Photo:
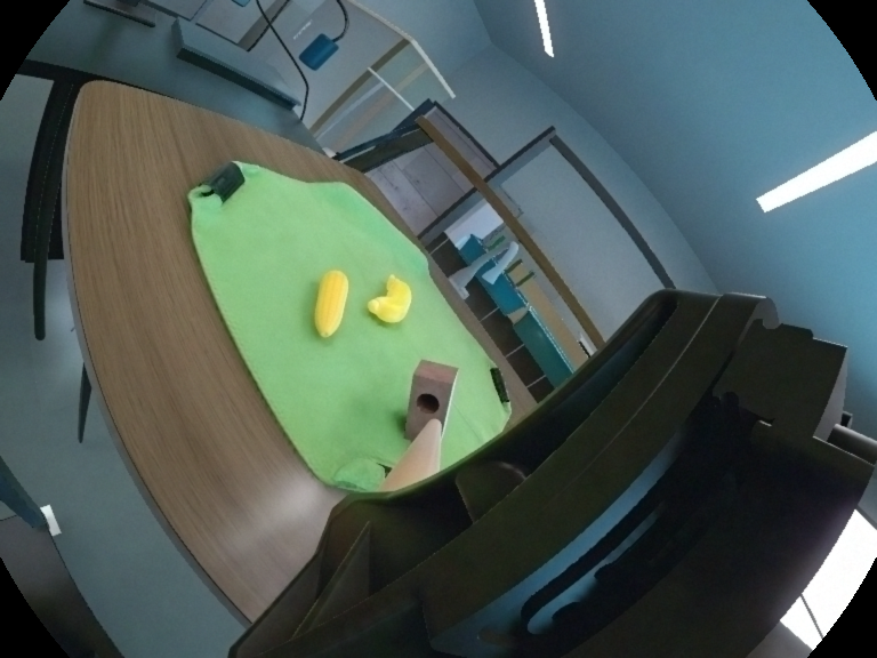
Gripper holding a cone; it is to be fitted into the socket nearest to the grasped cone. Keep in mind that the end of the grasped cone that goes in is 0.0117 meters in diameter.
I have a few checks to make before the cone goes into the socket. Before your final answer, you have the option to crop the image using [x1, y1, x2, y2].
[370, 370, 540, 540]
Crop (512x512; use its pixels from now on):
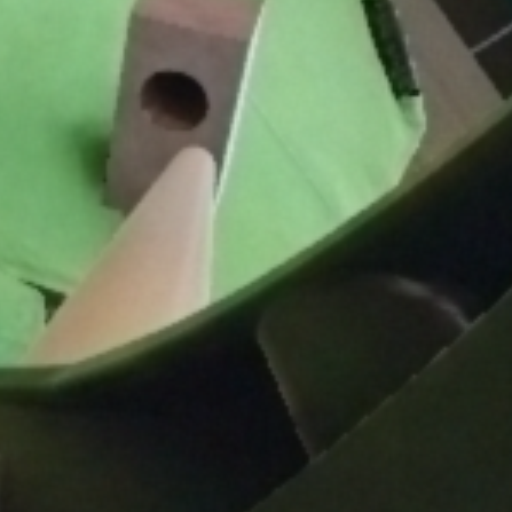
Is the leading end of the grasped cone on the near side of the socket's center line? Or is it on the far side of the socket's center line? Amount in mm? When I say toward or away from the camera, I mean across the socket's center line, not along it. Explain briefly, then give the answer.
Leading end at (199, 151), socket at (173, 101)
Gap along the axis ≈ 21.3 mm
Pushed straight in, it lands at (224, 82)
Its miss has a component of 35.7 px to the near side
Scale that way ≈ 4.84 px/mm
Offset = 35.7 / 4.84 = 7.4 mm
Final answer: 7.4 mm to the near side
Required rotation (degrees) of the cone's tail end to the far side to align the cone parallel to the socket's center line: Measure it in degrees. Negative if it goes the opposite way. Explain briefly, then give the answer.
Leading end at (199, 151)
30 mm back along its center line: (138, 313)
If it were straight, that would be at (153, 279)
The difference has a component of 43.2 px to the far side
At about 5.27 px/mm, that's 43.2 / 5.27 = 8.2 mm
Its tail end leans asin(8.2 / 30) = 16° that way, so its leading end points to the near side
Final answer: -16
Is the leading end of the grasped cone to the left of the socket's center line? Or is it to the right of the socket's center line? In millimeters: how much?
6.9 mm right
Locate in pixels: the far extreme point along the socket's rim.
(163, 128)
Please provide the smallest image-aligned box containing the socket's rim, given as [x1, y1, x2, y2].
[139, 70, 208, 131]
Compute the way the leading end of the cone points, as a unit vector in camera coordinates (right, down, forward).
[0.27, -0.55, 0.79]
